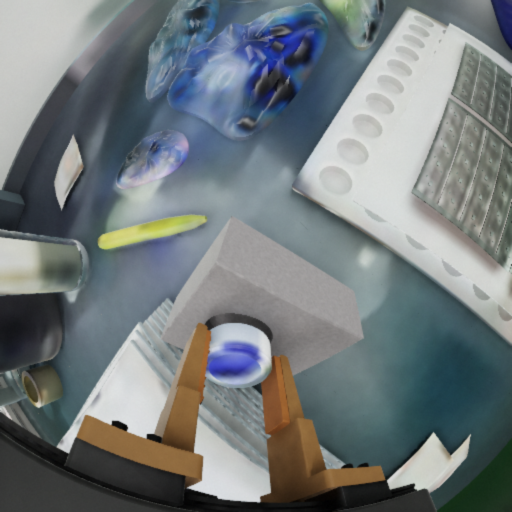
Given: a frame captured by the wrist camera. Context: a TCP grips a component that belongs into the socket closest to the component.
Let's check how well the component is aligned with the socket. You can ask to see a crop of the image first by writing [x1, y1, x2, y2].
[170, 270, 300, 400]
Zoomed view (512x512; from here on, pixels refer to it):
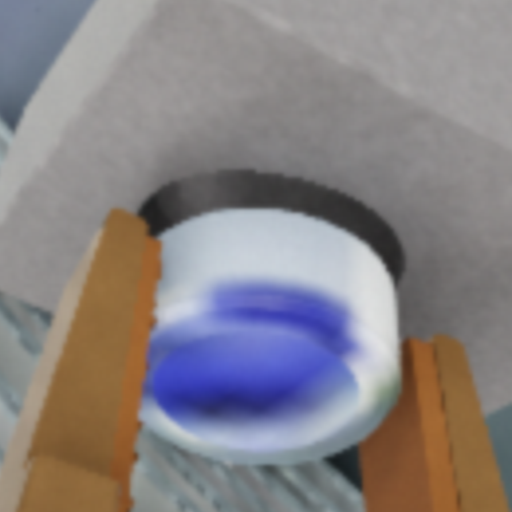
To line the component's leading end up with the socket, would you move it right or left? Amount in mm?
0.2 mm left
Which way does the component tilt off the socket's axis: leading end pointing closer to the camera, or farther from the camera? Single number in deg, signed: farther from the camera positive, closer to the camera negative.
12
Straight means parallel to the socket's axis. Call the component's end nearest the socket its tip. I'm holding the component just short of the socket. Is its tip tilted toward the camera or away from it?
Away from the camera.
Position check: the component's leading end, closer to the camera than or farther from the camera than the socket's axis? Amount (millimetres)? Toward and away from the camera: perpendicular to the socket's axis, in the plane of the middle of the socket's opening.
0.3 mm farther
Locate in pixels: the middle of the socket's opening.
[268, 253]
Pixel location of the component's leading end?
[261, 303]
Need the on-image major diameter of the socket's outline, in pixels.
272
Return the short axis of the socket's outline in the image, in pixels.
144
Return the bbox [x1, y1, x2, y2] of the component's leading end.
[129, 208, 394, 382]
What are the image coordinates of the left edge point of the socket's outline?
[134, 228]
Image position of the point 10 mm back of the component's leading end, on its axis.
[257, 370]
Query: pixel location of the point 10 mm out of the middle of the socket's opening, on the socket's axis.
[256, 325]
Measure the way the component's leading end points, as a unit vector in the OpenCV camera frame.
[-0.01, -0.47, 0.88]
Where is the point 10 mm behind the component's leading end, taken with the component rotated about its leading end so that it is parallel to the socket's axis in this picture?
[248, 379]
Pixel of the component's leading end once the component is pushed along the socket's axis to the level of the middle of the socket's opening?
[269, 255]
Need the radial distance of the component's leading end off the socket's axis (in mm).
0.4
